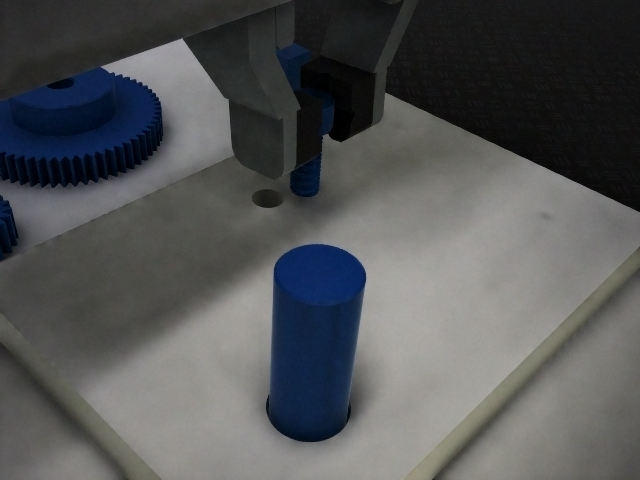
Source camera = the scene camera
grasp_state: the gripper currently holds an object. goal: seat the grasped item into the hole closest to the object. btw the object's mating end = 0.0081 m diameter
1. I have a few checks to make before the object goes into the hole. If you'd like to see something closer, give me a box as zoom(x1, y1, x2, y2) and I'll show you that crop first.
zoom(200, 90, 390, 280)
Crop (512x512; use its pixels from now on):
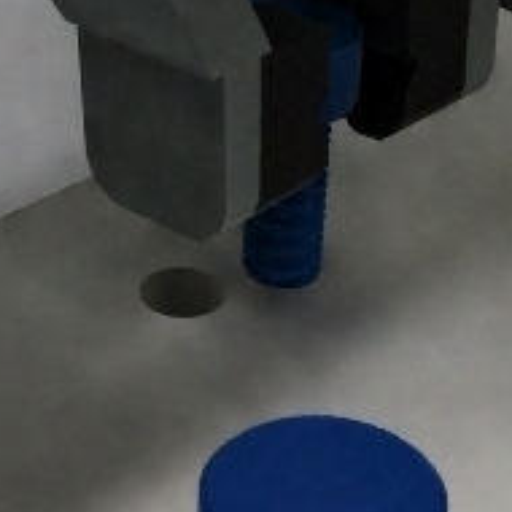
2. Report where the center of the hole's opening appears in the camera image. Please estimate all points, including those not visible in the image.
(183, 291)
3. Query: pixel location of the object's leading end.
(281, 266)
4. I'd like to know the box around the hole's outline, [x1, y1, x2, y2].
[140, 266, 225, 316]
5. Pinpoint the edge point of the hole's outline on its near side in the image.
(181, 316)
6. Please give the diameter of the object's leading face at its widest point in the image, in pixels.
79 px
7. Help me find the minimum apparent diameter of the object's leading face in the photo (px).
43 px
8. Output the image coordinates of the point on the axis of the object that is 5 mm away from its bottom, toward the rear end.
(283, 226)
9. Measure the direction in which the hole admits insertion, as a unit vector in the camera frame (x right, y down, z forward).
[-0.07, 0.78, 0.62]
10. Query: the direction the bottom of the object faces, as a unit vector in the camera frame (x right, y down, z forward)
[-0.06, 0.79, 0.61]
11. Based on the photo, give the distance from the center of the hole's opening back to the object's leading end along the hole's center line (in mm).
3 mm
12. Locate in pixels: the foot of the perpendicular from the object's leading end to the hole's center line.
(183, 267)
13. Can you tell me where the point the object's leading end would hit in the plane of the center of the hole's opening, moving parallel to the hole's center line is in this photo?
(279, 290)
